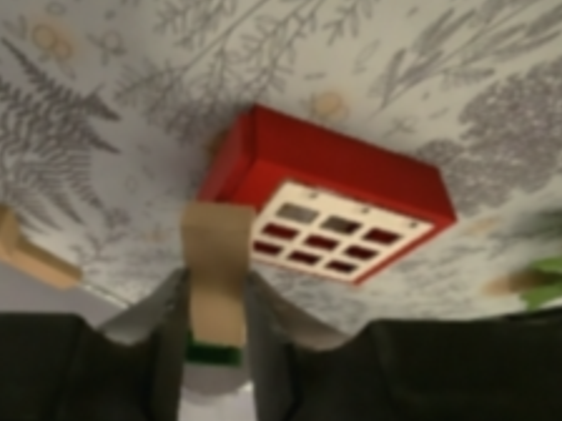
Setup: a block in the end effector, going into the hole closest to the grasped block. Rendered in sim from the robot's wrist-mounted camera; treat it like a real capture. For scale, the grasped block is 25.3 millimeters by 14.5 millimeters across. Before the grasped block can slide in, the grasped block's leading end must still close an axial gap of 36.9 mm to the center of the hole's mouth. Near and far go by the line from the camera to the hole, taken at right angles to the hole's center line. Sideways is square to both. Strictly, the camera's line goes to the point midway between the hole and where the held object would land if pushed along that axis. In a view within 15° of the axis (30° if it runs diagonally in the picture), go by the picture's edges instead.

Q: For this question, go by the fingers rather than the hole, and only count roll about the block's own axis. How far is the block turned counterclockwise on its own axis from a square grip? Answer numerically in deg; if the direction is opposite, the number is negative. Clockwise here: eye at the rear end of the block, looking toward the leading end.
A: -10
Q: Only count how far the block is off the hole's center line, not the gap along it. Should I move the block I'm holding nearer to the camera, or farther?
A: I should move it farther.
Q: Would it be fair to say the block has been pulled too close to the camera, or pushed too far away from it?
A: pulled
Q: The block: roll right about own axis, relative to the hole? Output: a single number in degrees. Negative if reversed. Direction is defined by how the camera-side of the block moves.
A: -10
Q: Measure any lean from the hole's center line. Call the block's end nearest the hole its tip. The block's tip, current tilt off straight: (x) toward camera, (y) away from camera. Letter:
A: x
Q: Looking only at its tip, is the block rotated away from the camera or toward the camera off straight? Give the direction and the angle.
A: Toward the camera, 9°
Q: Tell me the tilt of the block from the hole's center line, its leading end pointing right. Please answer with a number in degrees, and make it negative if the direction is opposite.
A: 13
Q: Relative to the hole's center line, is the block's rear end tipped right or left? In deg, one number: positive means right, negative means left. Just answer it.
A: -13
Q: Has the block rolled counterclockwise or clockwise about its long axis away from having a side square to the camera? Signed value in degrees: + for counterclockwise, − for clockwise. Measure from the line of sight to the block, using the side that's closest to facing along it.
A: -11
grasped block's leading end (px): [220, 332]
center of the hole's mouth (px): [212, 347]
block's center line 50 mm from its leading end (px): [218, 263]
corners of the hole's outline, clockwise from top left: [188, 330], [236, 333], [237, 364], [186, 361]
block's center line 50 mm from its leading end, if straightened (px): [239, 286]
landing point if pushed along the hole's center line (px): [211, 354]
